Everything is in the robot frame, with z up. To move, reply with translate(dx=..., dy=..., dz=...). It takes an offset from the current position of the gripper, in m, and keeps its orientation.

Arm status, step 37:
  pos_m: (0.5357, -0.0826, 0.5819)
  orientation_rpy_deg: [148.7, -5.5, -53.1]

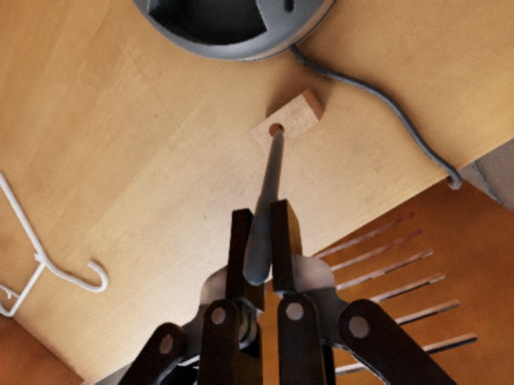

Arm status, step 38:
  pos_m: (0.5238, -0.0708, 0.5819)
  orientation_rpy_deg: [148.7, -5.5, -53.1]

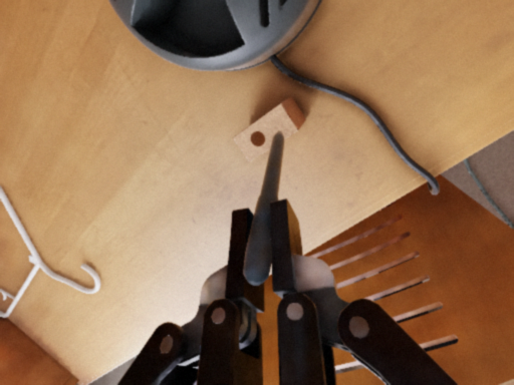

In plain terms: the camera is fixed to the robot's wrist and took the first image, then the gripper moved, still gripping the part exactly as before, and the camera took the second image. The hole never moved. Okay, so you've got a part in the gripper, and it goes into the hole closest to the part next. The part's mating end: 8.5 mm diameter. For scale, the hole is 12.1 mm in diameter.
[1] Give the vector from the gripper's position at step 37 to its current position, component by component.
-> (-0.0119, 0.0118, 0.0000)
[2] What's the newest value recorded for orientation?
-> [148.7, -5.5, -53.1]
